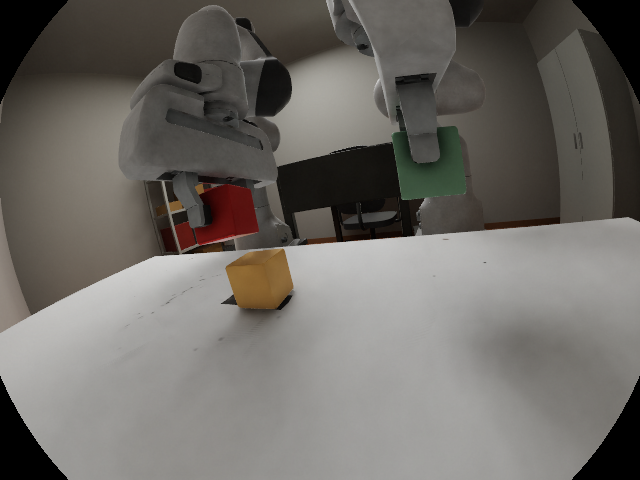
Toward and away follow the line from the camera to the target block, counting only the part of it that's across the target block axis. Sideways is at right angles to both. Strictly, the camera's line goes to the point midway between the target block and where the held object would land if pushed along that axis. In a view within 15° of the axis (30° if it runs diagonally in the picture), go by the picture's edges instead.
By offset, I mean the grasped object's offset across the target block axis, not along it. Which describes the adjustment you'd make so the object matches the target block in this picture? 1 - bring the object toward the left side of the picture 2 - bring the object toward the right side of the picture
2

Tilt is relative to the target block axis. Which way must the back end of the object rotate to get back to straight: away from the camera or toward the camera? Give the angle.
Toward the camera, 11°

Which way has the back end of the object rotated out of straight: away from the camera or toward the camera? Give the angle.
Away from the camera, 11°

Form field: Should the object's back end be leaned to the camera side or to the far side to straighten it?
The back end should be leaned 11° to the camera side.

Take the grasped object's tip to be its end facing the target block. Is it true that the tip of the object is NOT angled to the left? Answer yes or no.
no

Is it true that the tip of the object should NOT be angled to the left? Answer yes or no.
yes

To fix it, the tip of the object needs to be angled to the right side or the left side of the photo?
It needs to be angled to the right side.
